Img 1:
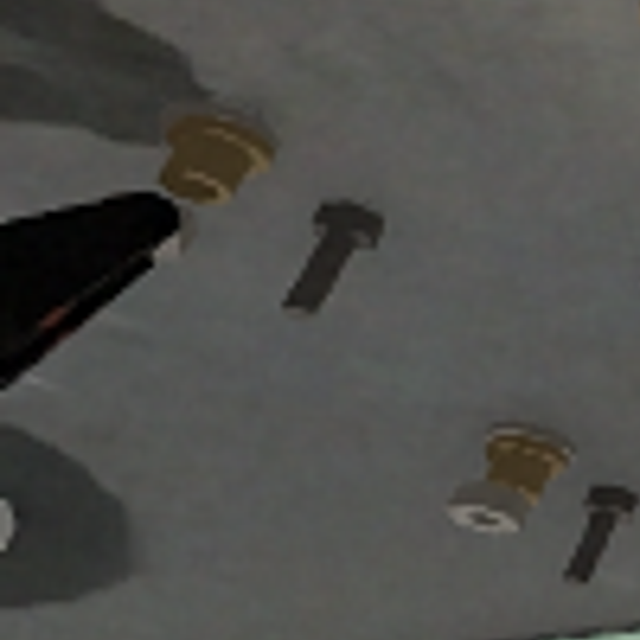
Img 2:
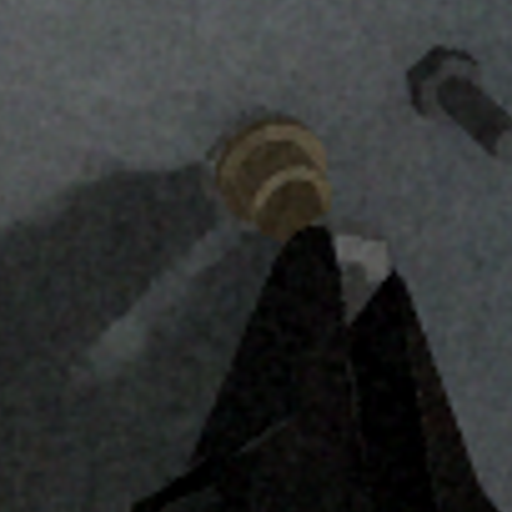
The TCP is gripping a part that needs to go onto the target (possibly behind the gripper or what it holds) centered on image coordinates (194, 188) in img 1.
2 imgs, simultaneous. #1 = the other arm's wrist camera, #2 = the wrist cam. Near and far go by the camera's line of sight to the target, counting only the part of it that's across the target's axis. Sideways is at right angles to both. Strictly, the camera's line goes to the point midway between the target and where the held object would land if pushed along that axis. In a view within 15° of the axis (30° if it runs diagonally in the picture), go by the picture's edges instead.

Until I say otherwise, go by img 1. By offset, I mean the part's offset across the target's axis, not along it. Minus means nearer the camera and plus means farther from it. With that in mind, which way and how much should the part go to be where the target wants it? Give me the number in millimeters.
-7 mm
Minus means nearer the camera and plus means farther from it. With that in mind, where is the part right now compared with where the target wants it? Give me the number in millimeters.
+7 mm
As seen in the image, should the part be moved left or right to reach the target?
Right
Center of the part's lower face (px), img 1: (152, 213)
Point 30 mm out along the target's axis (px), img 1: (86, 355)
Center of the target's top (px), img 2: (293, 204)
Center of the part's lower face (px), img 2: (330, 259)
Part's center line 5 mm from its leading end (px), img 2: (344, 280)
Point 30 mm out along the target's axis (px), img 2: (396, 363)
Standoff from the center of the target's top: 3 mm
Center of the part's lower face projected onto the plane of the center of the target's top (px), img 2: (322, 246)
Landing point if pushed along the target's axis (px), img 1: (162, 198)
